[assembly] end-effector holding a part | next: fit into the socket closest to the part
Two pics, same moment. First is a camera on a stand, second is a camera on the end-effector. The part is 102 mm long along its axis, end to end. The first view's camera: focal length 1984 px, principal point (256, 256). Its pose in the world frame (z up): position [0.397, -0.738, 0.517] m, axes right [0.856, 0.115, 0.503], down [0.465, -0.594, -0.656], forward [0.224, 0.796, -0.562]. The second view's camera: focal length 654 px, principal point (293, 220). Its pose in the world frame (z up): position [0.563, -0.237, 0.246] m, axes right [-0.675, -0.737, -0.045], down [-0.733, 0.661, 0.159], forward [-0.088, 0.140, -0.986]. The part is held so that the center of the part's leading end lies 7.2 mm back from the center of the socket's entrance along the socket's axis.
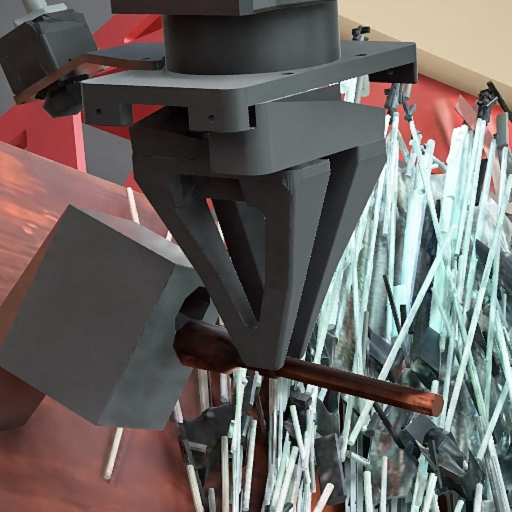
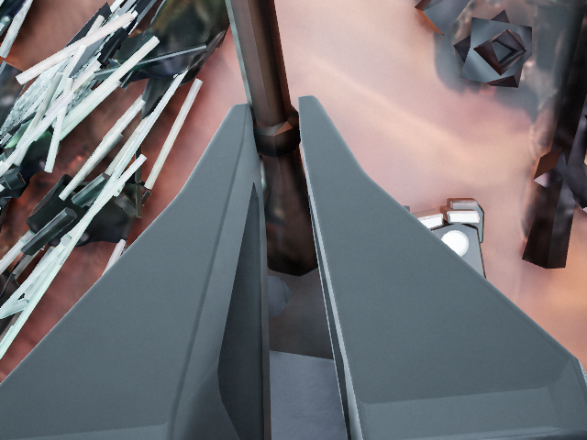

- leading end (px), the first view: (183, 340)
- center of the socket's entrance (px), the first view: (192, 311)
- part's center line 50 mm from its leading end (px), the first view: (302, 371)
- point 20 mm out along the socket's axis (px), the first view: (237, 337)
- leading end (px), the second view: (298, 256)
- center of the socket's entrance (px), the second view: (248, 299)
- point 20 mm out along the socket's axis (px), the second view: (230, 226)
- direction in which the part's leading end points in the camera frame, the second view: [0.13, 0.68, 0.72]
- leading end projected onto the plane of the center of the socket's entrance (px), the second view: (303, 281)
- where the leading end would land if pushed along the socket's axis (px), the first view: (167, 331)
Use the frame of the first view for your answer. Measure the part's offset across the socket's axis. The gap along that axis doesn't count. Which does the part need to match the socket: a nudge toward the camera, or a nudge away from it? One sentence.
It needs a nudge away from the camera.
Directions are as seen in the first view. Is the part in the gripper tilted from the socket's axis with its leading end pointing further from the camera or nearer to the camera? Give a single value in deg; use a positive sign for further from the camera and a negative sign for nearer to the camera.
9.7
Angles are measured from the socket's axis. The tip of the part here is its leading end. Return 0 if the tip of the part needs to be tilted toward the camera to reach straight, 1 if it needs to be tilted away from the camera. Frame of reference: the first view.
0
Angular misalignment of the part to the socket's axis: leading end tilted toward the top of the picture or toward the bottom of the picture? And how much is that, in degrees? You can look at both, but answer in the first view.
down, 12.9 deg
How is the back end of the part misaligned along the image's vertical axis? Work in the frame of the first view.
Tilted up
